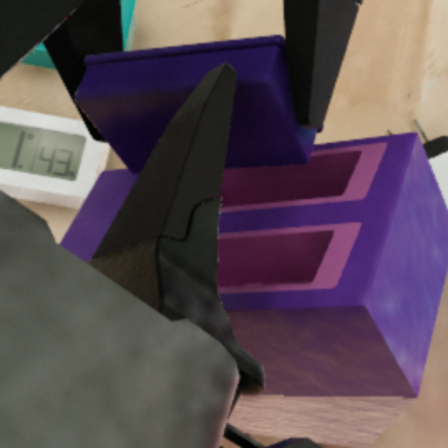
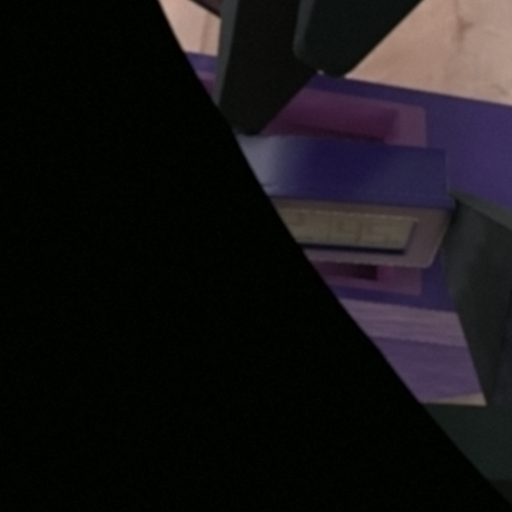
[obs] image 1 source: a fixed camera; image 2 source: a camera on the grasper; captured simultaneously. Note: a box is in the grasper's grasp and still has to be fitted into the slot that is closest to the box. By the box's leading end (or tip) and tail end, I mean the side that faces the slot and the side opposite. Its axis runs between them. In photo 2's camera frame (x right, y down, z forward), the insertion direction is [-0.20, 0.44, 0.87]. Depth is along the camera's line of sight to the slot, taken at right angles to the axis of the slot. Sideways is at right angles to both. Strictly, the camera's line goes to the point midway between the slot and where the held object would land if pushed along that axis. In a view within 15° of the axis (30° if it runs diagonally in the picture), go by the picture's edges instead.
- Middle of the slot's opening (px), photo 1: (260, 182)
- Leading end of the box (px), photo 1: (225, 152)
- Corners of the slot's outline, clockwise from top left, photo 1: (186, 171), (362, 150), (346, 195), (165, 212)
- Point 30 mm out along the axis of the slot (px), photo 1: (209, 99)
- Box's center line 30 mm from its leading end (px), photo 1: (176, 72)
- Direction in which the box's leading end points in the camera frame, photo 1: [0.26, 0.50, 0.83]
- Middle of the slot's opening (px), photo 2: (277, 232)
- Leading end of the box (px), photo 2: (309, 230)
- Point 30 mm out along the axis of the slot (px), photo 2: (291, 193)
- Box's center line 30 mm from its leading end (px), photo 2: (314, 171)
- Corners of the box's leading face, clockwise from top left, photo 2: (191, 193), (427, 210), (428, 267), (181, 251)
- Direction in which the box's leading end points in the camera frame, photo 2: [-0.10, 0.55, 0.83]
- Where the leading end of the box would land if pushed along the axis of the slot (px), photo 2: (303, 242)
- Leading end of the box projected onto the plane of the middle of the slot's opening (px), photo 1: (243, 180)
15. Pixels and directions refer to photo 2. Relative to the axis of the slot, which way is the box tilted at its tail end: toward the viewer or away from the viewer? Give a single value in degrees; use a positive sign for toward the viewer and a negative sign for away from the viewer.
-5
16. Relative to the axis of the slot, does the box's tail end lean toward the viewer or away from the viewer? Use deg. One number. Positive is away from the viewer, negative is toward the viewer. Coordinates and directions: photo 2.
5
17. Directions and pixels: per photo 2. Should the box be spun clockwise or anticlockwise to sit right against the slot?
clockwise
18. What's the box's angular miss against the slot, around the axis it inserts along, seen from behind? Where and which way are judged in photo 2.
2 degrees counterclockwise
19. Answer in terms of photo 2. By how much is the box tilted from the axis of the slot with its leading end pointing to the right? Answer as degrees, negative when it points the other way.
8
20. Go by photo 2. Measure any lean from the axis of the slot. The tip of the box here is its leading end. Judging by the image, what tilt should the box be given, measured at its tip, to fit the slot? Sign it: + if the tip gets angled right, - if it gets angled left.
-8°
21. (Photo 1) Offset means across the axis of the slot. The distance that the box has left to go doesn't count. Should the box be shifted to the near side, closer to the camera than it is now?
Yes
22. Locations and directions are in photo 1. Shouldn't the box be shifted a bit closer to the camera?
Yes
